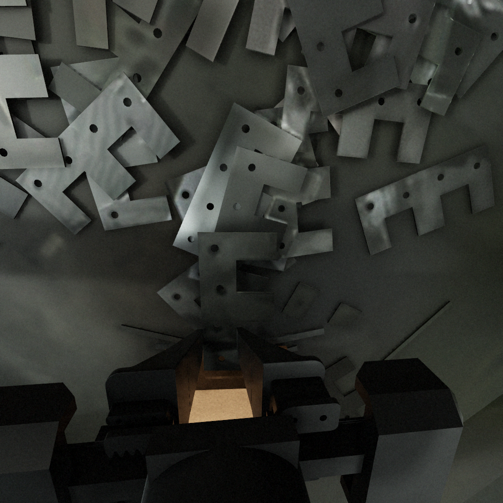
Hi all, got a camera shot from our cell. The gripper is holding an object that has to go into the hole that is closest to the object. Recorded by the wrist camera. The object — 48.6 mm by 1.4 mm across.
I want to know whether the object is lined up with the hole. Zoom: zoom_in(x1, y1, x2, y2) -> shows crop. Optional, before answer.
zoom_in(130, 190, 350, 410)
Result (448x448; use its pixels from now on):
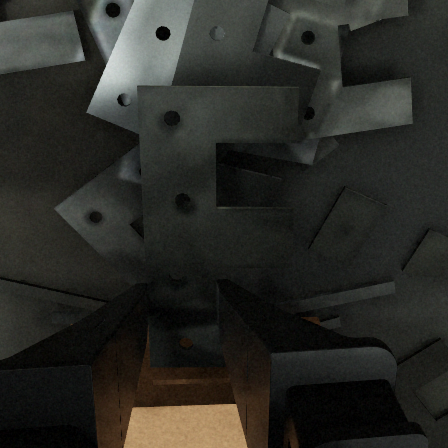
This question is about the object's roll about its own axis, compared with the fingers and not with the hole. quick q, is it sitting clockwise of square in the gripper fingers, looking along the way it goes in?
yes
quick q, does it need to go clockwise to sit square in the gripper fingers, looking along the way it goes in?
no
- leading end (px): (219, 366)
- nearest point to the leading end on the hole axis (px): (220, 355)
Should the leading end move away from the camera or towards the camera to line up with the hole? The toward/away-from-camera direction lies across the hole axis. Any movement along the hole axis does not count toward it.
away
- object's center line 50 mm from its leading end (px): (218, 240)
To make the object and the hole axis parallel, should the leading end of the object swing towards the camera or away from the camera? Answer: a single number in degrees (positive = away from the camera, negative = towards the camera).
1.2
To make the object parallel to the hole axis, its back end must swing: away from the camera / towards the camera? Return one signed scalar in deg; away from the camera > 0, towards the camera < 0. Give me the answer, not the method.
-1.2
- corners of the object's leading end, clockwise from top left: (150, 364), (287, 364), (287, 367), (150, 367)
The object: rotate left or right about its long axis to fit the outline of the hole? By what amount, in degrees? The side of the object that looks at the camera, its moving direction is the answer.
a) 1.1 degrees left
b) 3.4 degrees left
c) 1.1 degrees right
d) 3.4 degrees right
d
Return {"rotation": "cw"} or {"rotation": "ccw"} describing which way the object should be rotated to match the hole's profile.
{"rotation": "ccw"}
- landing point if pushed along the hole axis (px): (218, 391)
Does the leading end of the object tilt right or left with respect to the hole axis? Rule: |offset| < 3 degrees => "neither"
neither
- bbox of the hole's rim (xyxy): [152, 376, 286, 385]
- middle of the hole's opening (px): (219, 380)
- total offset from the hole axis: 5 mm
